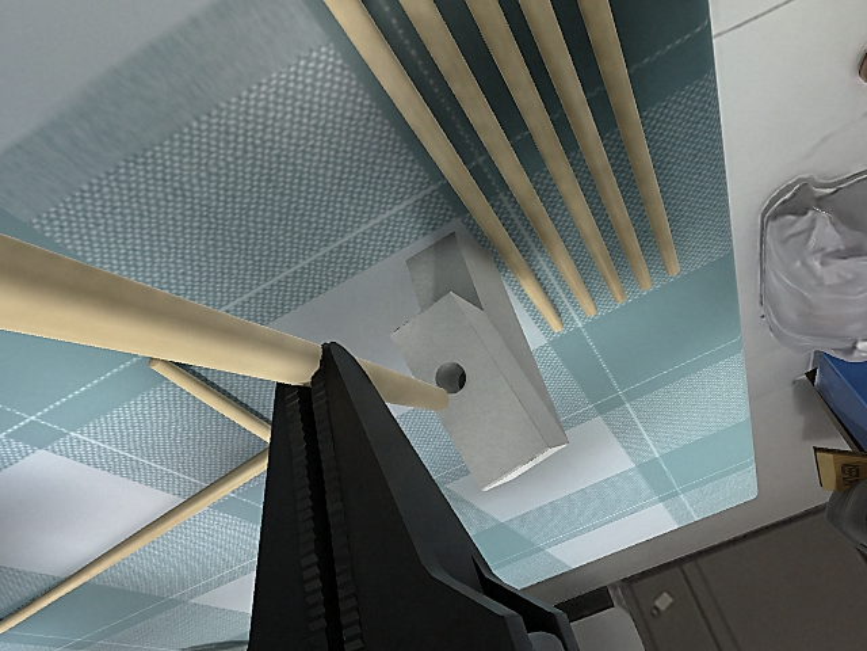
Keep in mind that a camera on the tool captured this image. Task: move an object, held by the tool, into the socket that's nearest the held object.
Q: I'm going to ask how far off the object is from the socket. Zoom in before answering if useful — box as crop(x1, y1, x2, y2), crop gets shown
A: crop(340, 290, 540, 490)
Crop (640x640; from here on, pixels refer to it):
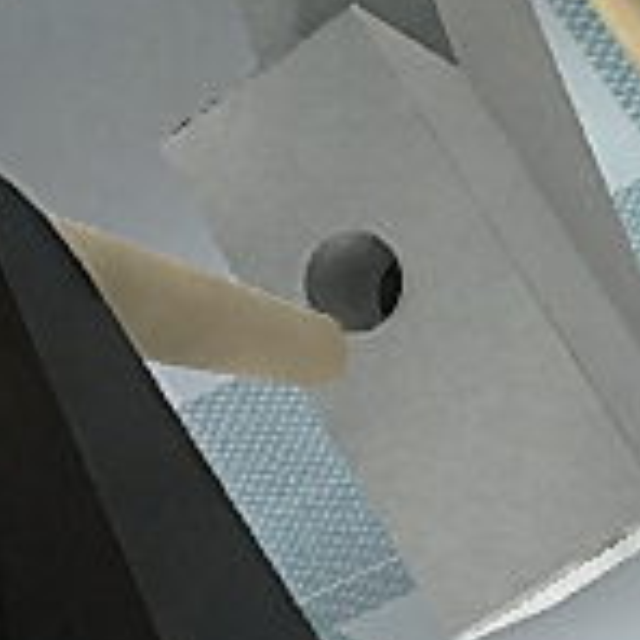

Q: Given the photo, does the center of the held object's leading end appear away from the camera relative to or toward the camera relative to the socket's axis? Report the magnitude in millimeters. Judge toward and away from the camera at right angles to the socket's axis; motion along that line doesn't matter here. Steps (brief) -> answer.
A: Leading end at (315, 351), socket at (353, 281)
Gap along the axis ≈ 16.9 mm
Pushed straight in, it lands at (400, 358)
Its miss has a component of 57.0 px toward the camera
Scale that way ≈ 15.45 px/mm
Offset = 57.0 / 15.45 = 3.7 mm
Final answer: Toward, 3.7 mm

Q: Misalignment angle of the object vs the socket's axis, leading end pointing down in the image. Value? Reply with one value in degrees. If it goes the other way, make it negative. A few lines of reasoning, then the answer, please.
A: Leading end at (315, 351)
20 mm back along its center line: (171, 312)
If it were straight, that would be at (180, 340)
The difference has a component of 26.2 px up in the image
At about 22.18 px/mm, that's 26.2 / 22.18 = 1.2 mm
Its tail end leans asin(1.2 / 20) = 3° that way, so its leading end points down in the image
Final answer: 3

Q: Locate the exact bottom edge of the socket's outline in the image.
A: (346, 333)

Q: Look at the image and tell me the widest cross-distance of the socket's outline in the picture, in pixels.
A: 104 px

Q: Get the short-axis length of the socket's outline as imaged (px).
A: 98 px

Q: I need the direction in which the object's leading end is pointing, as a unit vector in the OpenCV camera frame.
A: [0.34, 0.19, 0.92]

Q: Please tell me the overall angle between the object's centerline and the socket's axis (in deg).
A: 4°
